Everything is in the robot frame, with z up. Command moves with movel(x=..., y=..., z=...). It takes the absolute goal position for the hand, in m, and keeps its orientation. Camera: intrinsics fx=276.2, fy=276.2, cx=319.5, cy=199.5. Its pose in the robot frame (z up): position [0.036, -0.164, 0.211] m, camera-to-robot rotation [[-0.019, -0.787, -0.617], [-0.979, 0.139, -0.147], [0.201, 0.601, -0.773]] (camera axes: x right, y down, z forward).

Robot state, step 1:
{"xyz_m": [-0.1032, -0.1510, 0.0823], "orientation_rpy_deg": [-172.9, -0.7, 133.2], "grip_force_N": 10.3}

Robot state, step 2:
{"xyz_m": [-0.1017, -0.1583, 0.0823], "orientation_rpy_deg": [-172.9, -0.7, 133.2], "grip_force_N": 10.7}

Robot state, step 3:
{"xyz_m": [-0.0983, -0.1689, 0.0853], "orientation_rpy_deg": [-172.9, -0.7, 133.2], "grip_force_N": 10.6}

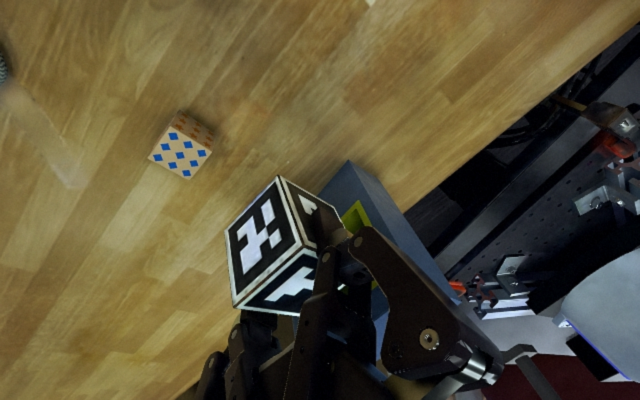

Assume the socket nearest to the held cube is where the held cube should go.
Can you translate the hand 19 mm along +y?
movel(x=-0.0983, y=-0.1499, z=0.0853)
